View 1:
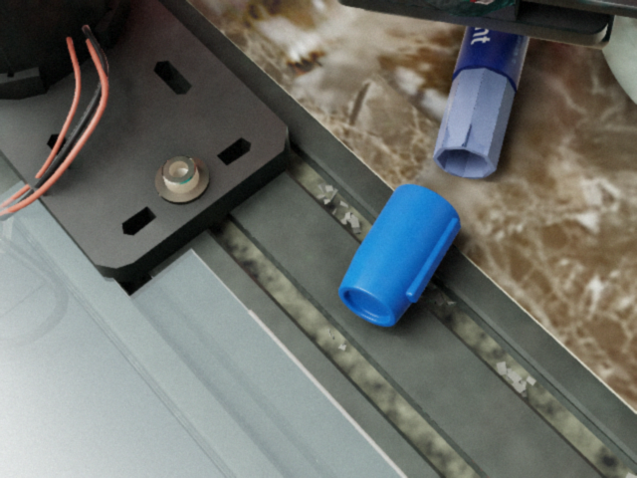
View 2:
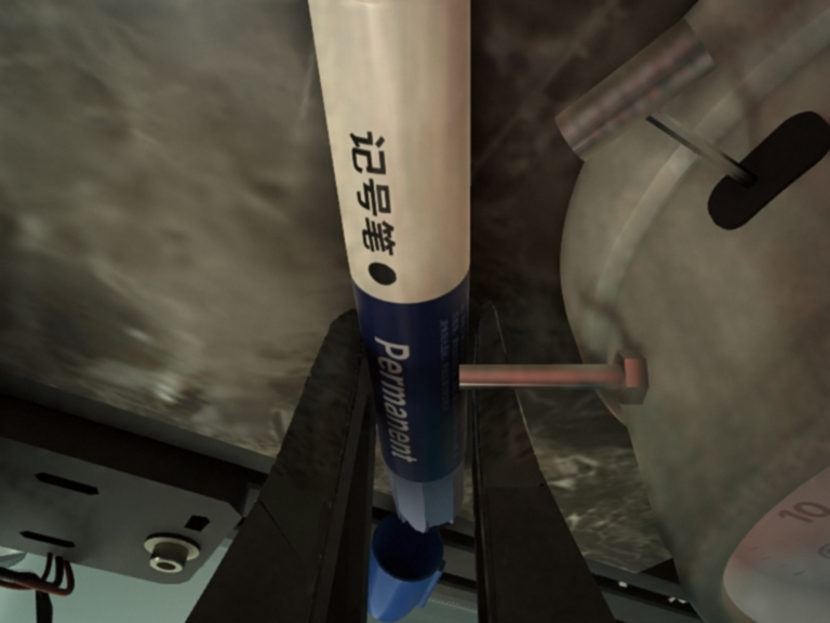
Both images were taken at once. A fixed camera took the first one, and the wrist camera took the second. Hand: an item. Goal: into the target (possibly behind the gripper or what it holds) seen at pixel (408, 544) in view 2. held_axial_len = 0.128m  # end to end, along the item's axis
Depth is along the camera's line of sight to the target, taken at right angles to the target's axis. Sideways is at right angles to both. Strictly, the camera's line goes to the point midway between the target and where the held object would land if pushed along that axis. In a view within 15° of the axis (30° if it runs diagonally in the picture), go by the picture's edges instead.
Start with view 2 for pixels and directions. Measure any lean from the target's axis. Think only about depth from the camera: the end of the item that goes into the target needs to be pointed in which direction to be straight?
Toward the camera
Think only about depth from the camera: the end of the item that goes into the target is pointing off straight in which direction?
Away from the camera
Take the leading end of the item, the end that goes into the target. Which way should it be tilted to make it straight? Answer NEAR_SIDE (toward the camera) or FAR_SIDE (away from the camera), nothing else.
NEAR_SIDE
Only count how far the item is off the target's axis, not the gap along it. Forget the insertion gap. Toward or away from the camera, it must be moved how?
Toward the camera
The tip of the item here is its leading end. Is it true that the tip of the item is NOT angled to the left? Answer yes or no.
yes
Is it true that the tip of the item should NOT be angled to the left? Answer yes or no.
no
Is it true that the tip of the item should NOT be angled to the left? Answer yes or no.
no
